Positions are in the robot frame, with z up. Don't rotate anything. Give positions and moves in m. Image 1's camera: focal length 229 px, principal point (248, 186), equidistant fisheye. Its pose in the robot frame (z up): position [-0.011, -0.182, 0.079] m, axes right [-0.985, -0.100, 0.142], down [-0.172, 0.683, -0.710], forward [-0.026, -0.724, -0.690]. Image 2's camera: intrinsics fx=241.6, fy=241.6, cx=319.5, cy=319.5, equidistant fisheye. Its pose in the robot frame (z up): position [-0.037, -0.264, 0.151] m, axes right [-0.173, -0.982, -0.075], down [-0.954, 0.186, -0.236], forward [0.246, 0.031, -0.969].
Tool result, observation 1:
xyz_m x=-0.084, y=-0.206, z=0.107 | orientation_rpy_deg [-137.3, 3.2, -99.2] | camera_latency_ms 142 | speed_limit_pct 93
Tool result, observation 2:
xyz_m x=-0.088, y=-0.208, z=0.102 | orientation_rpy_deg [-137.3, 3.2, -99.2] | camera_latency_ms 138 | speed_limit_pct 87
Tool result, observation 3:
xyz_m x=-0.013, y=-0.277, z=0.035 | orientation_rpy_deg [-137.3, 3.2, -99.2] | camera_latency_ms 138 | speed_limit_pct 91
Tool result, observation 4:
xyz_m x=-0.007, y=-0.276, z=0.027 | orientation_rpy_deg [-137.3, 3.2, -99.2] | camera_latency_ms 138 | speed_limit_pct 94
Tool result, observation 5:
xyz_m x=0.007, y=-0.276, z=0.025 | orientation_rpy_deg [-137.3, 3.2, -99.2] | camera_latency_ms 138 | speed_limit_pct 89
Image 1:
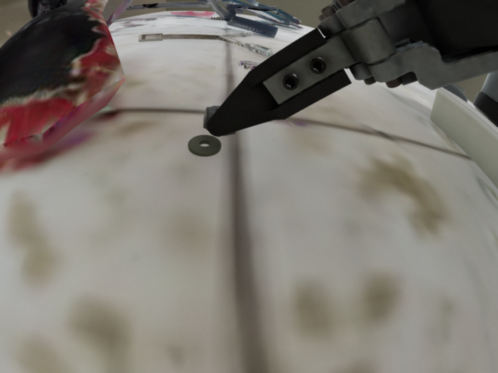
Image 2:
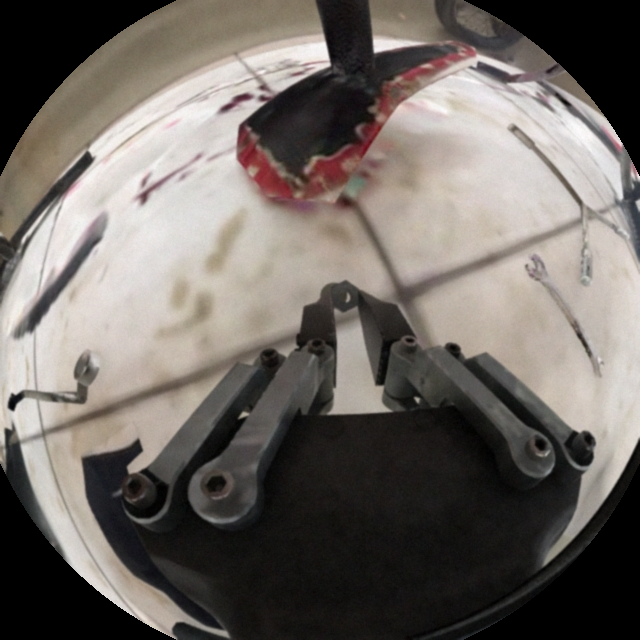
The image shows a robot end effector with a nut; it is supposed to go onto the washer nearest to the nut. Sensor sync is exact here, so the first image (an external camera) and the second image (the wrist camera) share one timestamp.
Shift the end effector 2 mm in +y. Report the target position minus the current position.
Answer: x=0.000, y=0.002, z=0.000
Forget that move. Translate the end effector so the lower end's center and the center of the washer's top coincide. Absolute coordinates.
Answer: x=0.012, y=-0.271, z=0.018
